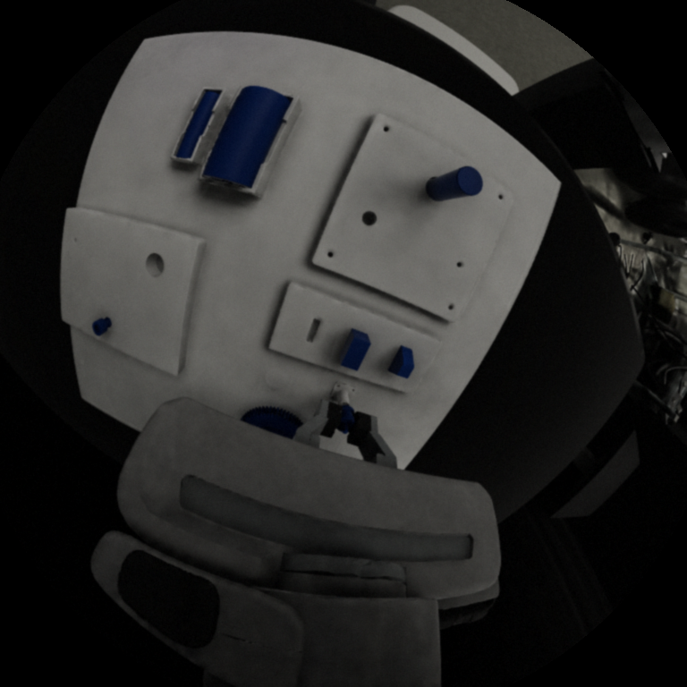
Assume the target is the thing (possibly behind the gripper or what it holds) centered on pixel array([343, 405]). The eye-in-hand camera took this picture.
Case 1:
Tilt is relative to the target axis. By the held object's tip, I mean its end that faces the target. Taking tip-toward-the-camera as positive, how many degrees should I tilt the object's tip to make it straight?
4 degrees
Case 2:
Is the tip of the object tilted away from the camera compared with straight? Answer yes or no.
yes
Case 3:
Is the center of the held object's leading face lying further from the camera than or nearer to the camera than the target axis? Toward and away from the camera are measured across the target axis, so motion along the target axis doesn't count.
nearer
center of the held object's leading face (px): [344, 412]
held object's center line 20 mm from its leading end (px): [345, 430]
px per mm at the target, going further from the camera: 1.1
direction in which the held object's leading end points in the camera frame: [-0.01, -0.35, 0.94]
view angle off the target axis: 38°
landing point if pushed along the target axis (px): [343, 403]
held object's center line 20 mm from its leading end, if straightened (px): [346, 432]
